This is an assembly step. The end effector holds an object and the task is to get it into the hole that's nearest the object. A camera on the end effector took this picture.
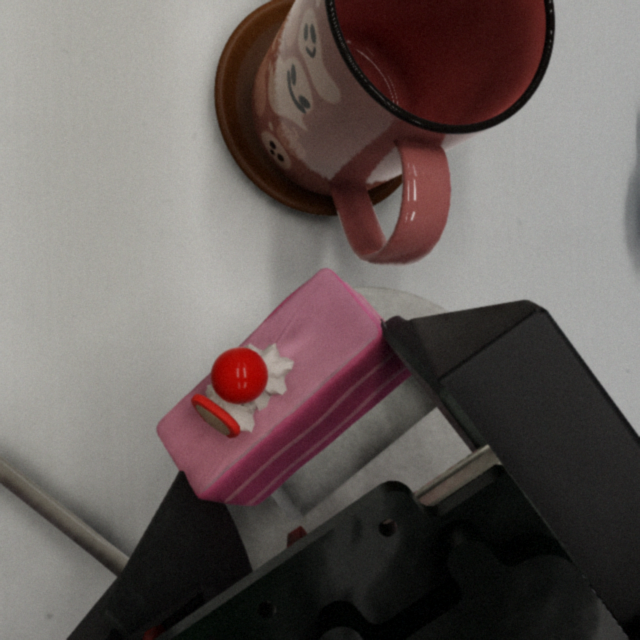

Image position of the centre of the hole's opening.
x=343, y=432

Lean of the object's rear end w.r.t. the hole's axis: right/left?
left

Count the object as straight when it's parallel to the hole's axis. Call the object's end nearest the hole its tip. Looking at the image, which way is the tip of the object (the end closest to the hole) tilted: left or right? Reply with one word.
right

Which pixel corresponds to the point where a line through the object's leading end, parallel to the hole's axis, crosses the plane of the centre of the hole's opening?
x=348, y=438

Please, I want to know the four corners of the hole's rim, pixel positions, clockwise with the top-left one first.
x=249, y=463, x=389, y=341, x=444, y=399, x=294, y=530

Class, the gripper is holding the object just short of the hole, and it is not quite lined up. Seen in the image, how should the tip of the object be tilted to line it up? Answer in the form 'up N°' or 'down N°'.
down 9°

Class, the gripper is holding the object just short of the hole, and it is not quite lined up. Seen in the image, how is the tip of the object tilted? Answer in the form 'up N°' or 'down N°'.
up 9°

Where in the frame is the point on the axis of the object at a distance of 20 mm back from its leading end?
x=281, y=395

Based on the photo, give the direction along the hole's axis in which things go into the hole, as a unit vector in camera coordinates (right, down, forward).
[0.32, 0.40, 0.86]

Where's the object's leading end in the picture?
x=309, y=405

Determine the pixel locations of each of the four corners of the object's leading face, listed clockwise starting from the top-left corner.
x=210, y=443, x=365, y=299, x=423, y=364, x=256, y=514

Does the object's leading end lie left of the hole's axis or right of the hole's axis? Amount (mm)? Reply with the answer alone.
2.2 mm right

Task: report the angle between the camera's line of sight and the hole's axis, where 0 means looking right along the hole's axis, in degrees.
22

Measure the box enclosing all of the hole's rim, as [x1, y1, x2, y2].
[249, 341, 444, 530]

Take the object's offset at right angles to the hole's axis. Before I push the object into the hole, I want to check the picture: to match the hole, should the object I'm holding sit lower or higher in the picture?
higher

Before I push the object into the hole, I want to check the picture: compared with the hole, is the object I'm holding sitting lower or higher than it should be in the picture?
lower

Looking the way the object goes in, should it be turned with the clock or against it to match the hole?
Against it

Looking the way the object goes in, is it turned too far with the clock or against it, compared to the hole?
With it

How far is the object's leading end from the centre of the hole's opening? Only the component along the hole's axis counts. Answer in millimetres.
42.0 mm

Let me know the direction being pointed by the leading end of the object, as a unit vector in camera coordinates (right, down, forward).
[0.38, 0.25, 0.89]
